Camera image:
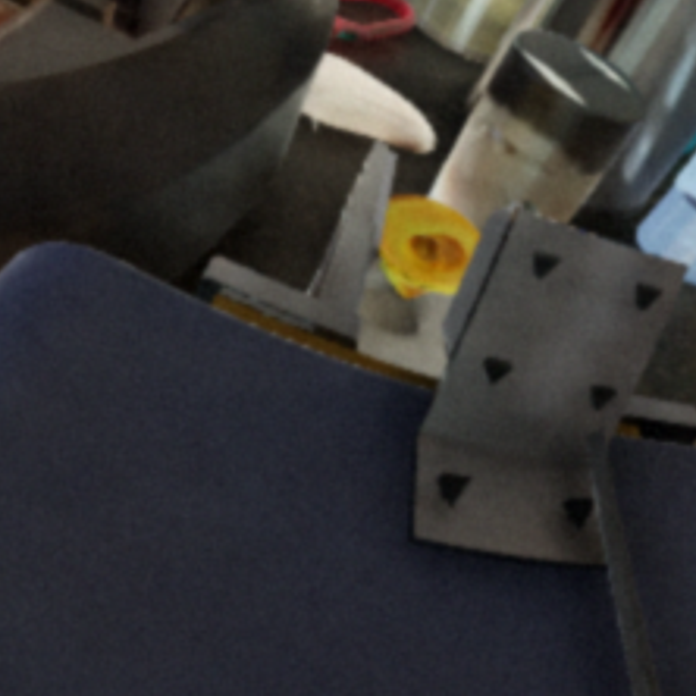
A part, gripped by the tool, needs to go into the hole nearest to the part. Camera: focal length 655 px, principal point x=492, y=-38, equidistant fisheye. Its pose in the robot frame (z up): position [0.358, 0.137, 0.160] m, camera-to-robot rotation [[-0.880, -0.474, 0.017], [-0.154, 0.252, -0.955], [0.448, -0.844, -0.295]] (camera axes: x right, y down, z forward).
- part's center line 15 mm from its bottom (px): x=429, y=244
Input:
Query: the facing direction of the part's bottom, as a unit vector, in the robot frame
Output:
[-0.01, 0.02, -1.00]
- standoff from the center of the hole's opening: 1.9 cm
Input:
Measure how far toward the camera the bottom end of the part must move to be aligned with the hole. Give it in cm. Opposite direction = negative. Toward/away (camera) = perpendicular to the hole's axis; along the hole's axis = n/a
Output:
-0.5
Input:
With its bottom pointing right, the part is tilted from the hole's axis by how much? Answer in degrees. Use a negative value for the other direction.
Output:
1
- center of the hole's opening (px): x=393, y=302
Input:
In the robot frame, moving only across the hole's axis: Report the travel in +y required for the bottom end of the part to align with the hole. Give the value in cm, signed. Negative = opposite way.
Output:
-0.5
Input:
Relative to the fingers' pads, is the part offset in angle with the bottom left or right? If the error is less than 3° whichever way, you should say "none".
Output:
none
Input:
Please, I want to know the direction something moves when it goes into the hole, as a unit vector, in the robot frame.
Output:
[0.00, 0.00, -1.00]
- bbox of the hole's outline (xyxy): [354, 270, 431, 335]
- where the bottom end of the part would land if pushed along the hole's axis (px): x=386, y=311
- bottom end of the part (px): x=409, y=276
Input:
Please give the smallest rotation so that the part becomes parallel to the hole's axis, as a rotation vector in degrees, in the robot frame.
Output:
[-1, -1, 0]
